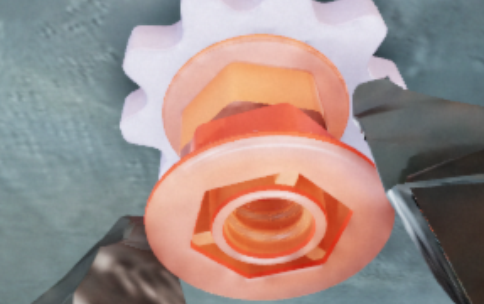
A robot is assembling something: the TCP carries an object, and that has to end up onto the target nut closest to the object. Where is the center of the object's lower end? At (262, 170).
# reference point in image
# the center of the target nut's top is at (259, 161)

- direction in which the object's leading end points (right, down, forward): [-0.01, -0.66, 0.75]
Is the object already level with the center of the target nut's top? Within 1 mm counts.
no
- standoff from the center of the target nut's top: 4.4 mm
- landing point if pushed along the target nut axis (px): (260, 151)
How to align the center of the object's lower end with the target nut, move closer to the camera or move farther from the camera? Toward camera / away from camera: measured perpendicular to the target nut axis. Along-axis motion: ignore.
farther
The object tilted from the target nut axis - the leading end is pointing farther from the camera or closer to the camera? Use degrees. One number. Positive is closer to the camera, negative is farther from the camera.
0
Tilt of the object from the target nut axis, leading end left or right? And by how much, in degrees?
0°
